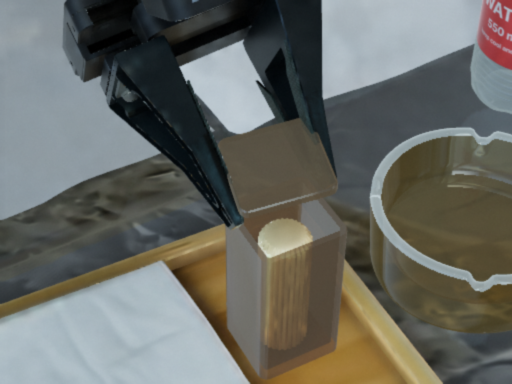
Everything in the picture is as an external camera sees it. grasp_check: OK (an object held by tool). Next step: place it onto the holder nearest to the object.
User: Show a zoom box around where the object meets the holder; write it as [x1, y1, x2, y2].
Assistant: [110, 70, 390, 350]
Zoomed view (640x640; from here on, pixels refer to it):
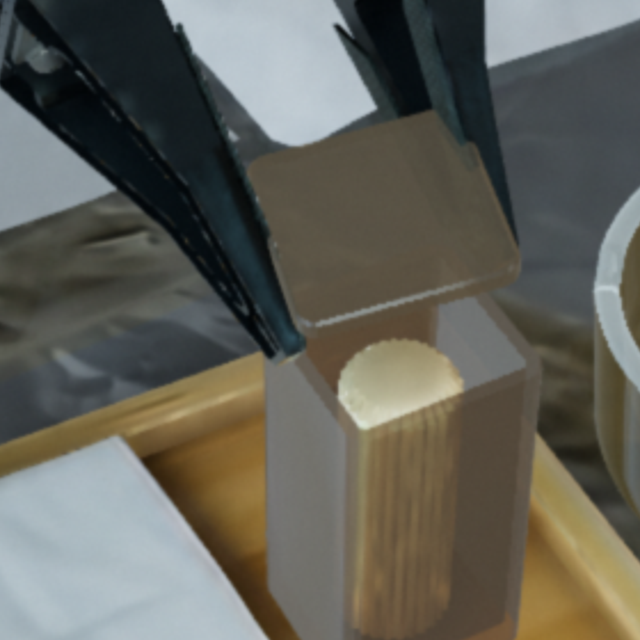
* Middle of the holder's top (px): [401, 338]
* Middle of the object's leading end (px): [382, 225]
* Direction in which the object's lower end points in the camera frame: [0.08, 0.60, 0.79]
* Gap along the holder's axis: 29 mm
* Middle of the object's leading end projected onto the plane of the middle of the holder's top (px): [378, 345]
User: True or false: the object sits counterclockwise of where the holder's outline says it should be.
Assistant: False.
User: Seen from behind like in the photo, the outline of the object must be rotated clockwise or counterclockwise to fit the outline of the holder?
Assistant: counterclockwise
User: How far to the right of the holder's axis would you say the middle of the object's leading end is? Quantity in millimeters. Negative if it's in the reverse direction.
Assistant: -4
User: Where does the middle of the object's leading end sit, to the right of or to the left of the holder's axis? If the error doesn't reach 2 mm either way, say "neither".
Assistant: Left
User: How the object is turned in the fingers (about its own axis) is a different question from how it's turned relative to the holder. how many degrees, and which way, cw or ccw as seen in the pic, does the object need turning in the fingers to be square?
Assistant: 12° ccw
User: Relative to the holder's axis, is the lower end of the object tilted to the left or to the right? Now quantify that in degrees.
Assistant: Right, 5°
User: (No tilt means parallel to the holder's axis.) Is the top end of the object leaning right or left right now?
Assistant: Left
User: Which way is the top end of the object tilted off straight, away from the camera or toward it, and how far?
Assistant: Toward the camera, 9 degrees
